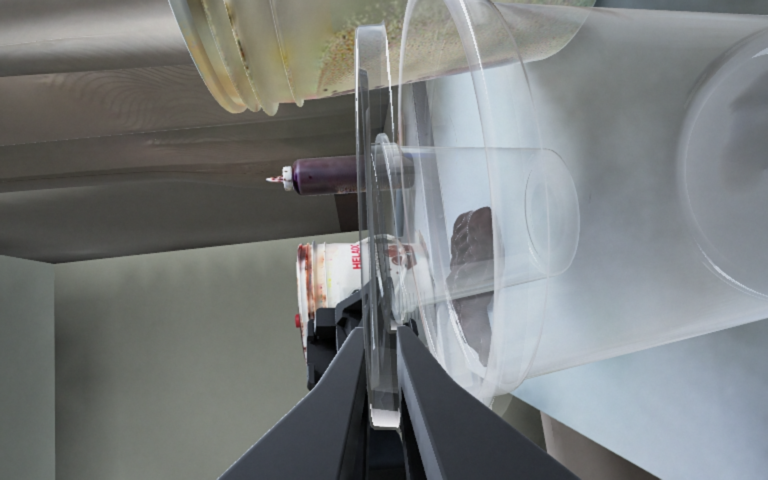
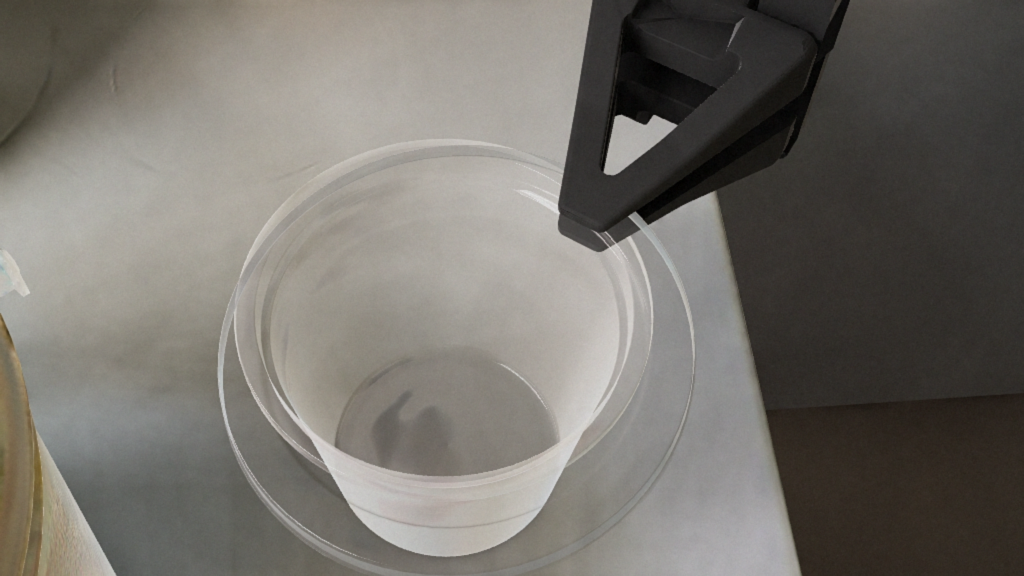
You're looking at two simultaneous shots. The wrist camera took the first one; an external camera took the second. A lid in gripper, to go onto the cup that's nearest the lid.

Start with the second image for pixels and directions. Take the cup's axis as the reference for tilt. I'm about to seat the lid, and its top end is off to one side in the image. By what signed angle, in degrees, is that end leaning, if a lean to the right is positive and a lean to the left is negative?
-4°
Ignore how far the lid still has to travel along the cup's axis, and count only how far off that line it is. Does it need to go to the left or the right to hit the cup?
left
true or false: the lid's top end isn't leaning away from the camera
true
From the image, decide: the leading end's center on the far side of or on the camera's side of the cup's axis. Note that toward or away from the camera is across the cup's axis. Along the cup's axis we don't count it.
Camera's side
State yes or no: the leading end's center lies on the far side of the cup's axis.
No
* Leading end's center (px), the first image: (388, 228)
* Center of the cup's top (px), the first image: (430, 204)
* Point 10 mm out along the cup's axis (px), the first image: (395, 208)
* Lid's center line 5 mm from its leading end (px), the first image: (373, 229)
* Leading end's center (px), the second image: (457, 347)
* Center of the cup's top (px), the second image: (446, 297)
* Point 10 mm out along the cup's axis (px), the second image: (445, 278)
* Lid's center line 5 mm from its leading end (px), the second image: (456, 339)
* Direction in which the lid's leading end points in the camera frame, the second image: [0.03, 0.49, 0.87]
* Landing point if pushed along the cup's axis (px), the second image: (457, 366)
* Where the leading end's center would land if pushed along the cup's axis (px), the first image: (420, 225)
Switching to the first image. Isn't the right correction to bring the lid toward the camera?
Yes
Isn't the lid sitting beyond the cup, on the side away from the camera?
Yes
